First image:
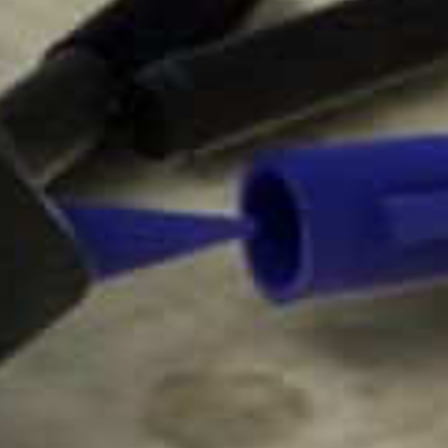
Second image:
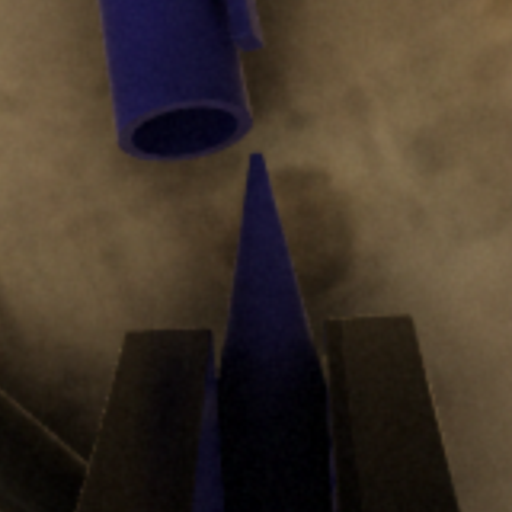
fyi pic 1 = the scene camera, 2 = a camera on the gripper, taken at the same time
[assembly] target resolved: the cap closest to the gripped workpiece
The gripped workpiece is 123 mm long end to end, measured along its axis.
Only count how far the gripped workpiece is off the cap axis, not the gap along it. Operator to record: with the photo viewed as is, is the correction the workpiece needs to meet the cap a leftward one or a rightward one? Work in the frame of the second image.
Leftward
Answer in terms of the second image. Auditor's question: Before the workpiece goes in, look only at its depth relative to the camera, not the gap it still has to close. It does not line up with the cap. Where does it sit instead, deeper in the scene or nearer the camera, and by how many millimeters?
Nearer the camera, 3 mm
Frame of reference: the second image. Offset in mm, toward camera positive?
3 mm
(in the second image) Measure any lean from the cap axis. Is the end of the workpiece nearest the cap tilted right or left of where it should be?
right
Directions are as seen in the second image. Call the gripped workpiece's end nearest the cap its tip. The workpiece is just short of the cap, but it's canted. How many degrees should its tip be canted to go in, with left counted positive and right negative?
+6.7°
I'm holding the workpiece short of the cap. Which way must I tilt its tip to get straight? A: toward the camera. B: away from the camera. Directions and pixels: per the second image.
B
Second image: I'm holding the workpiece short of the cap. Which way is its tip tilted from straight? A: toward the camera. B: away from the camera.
A
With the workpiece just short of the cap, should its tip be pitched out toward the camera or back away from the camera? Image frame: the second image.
Back away from the camera
